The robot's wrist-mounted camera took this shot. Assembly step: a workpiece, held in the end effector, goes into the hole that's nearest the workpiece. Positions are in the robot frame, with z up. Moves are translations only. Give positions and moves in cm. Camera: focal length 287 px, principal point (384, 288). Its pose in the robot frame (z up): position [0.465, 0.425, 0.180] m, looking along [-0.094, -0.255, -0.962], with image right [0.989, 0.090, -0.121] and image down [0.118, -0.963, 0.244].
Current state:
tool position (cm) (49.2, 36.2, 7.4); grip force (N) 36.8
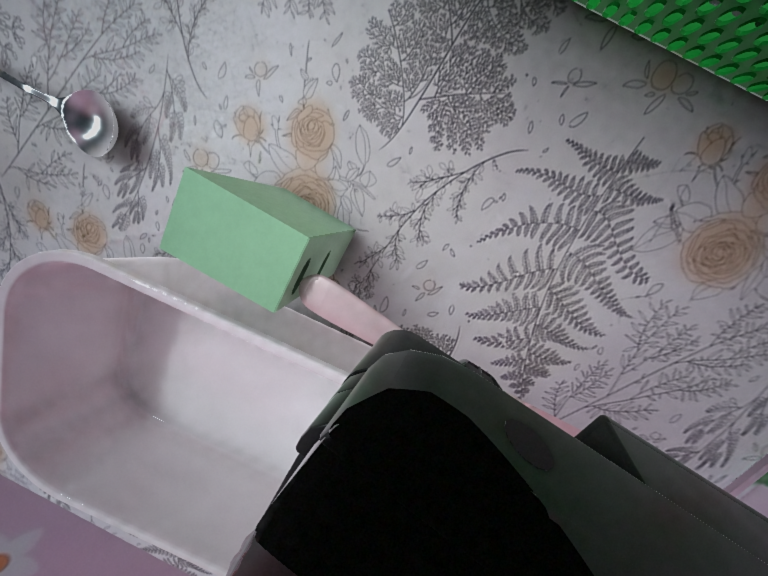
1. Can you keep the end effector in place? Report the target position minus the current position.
(0.0, 0.0, 0.0)
